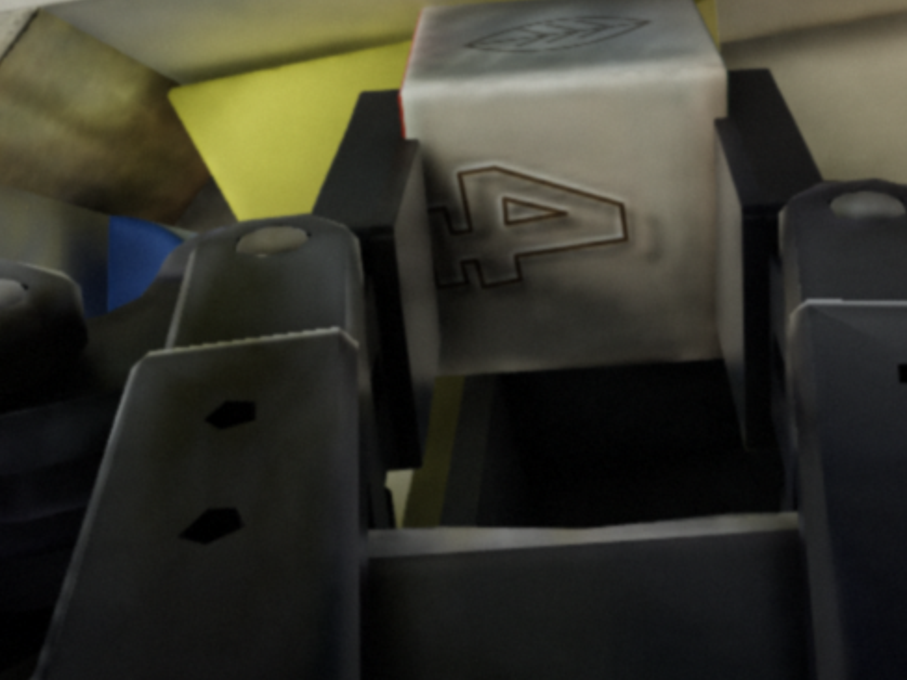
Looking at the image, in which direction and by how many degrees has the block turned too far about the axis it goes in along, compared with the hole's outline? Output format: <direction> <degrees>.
counterclockwise 3.8
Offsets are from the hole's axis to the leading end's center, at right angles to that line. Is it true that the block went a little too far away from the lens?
Yes
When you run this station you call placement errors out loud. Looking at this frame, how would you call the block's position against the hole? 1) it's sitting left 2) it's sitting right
1
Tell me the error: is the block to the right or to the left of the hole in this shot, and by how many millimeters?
To the left, 4.3 millimeters
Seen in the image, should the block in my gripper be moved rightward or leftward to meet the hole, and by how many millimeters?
Rightward, 4.3 mm
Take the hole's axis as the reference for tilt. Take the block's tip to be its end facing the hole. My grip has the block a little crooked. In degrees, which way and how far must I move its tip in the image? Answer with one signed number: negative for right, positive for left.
-8.9°
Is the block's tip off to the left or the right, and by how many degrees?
The left, 8.9°
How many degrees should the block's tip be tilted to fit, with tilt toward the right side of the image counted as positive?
8.9°
